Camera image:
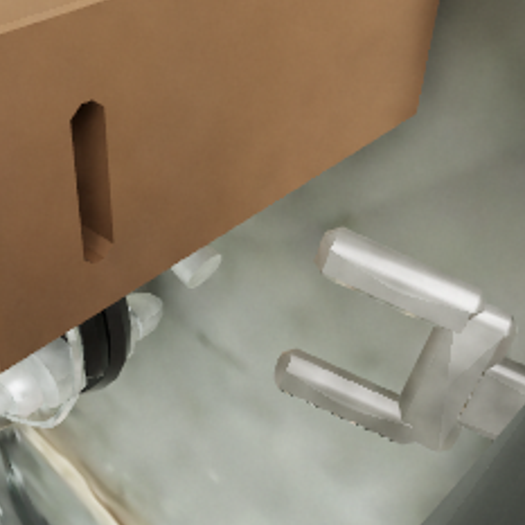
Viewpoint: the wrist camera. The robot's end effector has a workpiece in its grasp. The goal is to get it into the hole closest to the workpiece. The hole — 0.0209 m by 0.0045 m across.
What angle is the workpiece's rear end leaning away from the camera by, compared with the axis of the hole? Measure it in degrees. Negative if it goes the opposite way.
19
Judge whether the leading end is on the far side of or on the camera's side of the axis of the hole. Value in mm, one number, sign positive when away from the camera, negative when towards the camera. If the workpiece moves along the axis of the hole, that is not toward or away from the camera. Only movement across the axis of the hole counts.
-2.8
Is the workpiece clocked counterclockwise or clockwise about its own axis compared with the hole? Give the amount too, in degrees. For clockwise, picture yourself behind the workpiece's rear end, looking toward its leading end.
8° clockwise
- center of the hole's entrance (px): (93, 187)
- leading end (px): (297, 308)
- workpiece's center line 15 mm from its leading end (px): (440, 372)
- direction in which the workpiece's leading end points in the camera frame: [-0.91, -0.41, 0.02]
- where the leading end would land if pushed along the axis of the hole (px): (79, 177)
